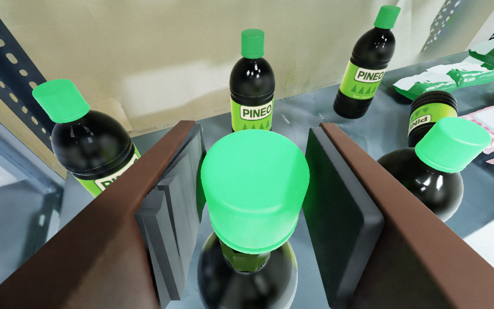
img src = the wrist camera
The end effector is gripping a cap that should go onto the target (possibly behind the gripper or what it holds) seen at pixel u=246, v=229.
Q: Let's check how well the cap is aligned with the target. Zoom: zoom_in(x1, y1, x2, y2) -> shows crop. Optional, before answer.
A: zoom_in(150, 120, 320, 290)
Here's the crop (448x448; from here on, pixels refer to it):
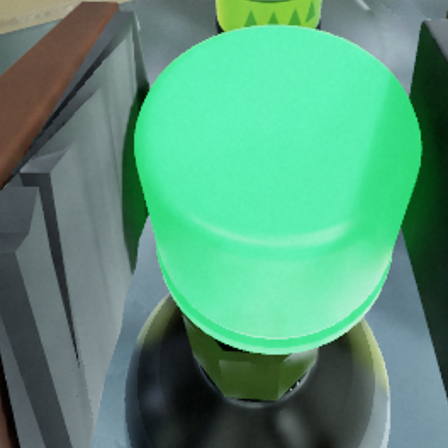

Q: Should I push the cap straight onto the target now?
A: No. Move the cap 0.3 cm left and 0.3 cm away from the camera. Then push it straight on.

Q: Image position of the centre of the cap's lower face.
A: [273, 233]

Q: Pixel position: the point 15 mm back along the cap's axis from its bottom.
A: [275, 172]

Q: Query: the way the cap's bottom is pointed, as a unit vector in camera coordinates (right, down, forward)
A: [0.01, 0.65, 0.76]

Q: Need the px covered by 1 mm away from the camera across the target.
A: 5.8

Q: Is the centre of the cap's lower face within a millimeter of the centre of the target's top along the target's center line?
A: no

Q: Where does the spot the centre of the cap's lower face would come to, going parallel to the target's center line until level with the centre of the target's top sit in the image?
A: [270, 307]
